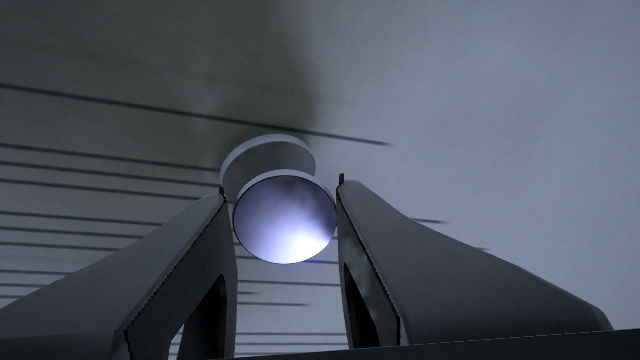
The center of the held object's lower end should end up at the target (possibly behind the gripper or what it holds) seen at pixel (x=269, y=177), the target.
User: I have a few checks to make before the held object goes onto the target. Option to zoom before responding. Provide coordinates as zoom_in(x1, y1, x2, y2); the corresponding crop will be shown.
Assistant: zoom_in(180, 80, 380, 280)
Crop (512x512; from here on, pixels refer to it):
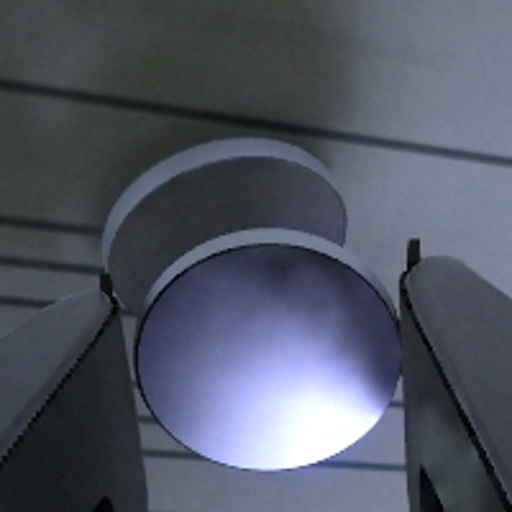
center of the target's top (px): (229, 249)
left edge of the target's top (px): (109, 289)
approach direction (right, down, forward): [-0.28, -0.69, 0.67]
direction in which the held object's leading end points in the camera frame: [-0.06, -0.47, 0.88]
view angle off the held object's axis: 31°
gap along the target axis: 12.3 mm
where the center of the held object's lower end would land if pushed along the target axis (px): (230, 228)
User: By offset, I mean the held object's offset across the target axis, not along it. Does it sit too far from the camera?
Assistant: No.
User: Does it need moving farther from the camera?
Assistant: Yes.
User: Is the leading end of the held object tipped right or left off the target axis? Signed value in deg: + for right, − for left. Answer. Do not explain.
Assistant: 9
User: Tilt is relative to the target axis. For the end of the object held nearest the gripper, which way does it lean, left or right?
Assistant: left
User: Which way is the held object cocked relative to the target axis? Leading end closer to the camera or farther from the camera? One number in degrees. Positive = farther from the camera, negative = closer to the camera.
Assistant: 20
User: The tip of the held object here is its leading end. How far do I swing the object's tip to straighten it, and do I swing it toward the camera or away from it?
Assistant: 20°, toward the camera
